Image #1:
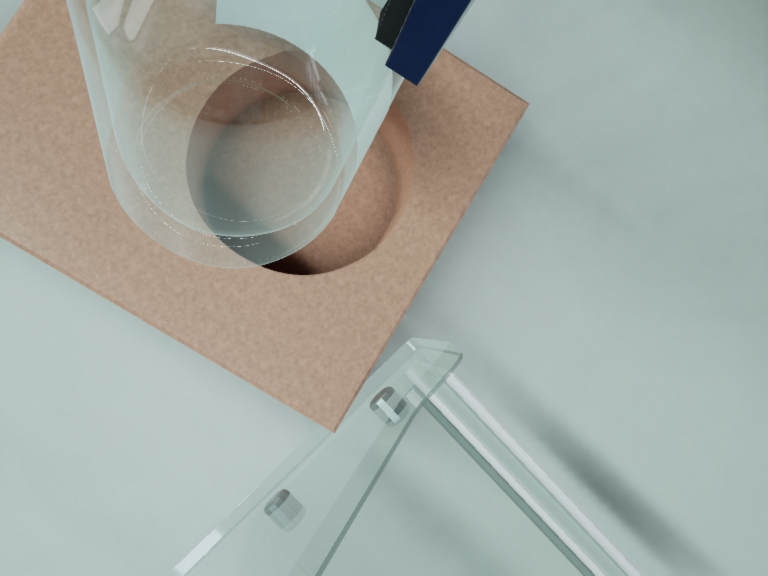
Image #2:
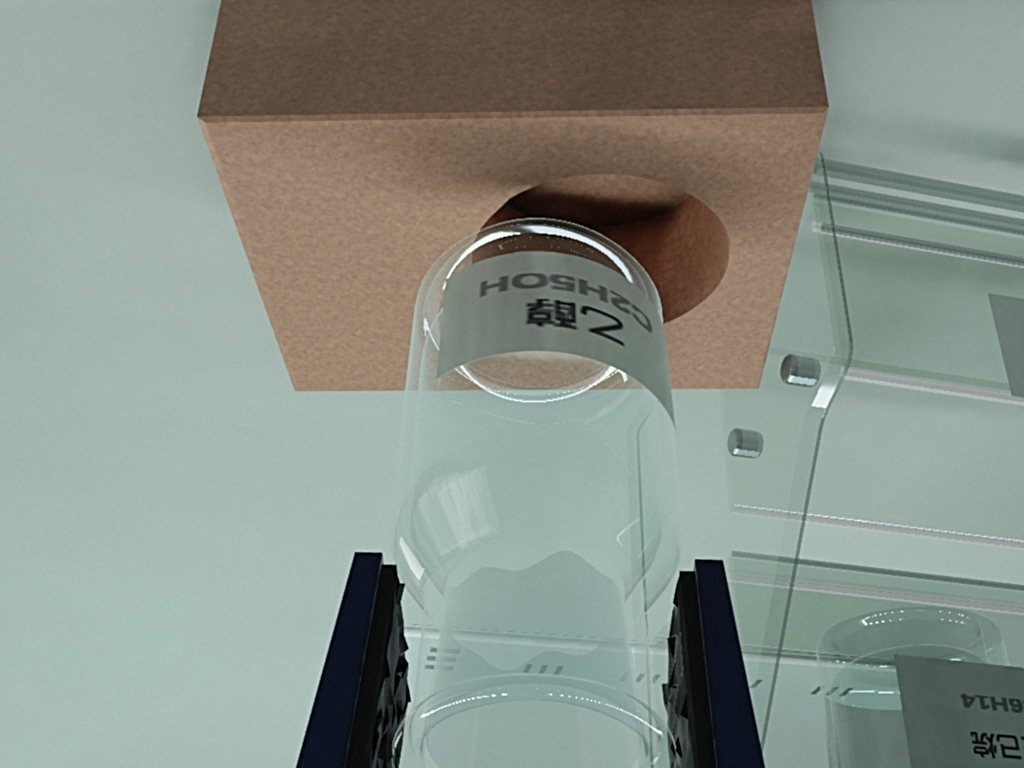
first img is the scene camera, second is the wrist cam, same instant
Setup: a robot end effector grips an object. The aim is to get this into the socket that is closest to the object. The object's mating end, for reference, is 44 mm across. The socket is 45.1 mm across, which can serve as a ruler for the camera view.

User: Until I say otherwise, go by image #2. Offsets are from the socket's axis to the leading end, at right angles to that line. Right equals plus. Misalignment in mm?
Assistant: -11.0 mm
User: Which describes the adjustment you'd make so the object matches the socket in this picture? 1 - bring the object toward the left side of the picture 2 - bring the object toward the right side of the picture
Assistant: 2
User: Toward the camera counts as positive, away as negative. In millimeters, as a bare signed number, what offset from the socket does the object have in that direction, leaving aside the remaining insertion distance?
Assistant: -8.0
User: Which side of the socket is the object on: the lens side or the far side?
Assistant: the far side
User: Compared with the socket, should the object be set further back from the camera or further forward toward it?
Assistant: Further forward
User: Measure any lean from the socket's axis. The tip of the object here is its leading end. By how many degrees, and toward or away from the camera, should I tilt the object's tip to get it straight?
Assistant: 15 degrees, toward the camera.
